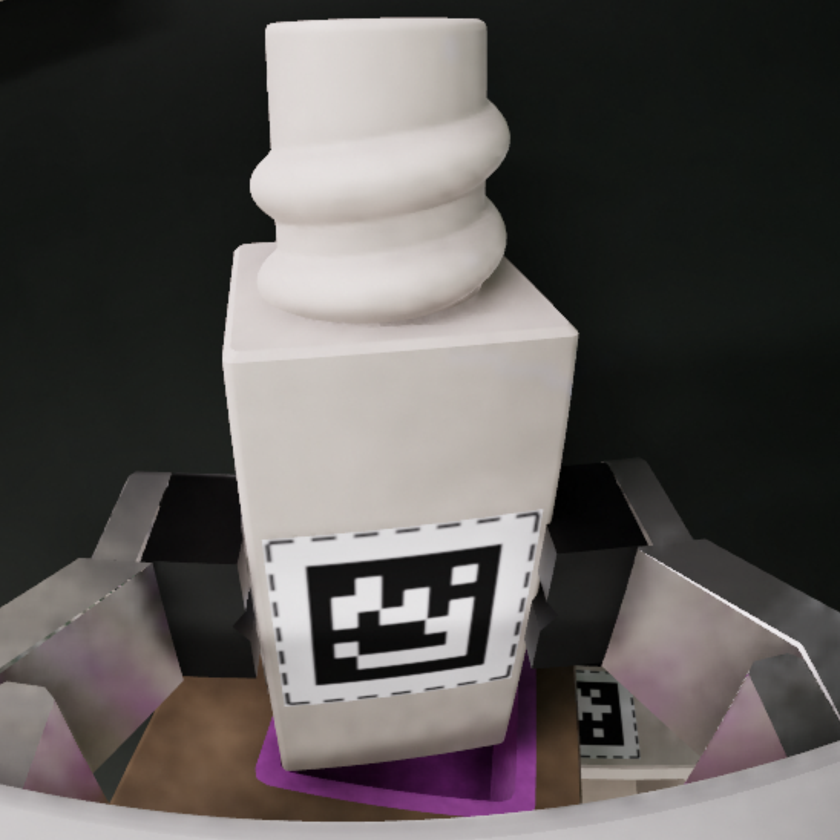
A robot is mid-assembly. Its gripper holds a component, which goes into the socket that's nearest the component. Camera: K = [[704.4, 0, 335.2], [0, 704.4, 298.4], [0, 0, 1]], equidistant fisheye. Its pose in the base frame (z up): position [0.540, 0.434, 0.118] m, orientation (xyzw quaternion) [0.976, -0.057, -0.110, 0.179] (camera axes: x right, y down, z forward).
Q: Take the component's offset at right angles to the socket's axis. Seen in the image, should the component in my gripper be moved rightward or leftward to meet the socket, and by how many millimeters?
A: Rightward, 4.9 mm
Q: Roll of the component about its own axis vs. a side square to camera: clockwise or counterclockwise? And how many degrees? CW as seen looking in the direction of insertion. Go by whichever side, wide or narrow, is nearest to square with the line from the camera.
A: 9° counterclockwise
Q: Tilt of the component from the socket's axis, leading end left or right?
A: Right
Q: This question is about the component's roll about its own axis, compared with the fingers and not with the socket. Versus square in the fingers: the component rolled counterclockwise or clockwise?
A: Counterclockwise
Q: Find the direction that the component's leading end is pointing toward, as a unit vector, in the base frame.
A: [-0.12, -0.99, -0.01]
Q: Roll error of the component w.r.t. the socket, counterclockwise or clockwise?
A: Counterclockwise
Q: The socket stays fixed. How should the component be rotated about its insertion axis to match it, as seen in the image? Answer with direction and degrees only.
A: clockwise 17 degrees
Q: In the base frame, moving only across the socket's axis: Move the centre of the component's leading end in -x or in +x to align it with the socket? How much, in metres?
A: 0.0048 m +x
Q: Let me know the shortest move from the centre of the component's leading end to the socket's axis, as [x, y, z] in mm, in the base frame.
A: [4.8, -0.9, -0.1]
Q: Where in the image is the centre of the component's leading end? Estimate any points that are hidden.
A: (380, 679)
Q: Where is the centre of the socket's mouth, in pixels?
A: (410, 699)
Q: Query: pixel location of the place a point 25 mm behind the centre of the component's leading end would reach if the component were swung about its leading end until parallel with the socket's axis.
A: (395, 561)
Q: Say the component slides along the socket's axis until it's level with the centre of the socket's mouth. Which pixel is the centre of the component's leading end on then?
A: (378, 695)
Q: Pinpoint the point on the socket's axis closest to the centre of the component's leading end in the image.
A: (413, 683)
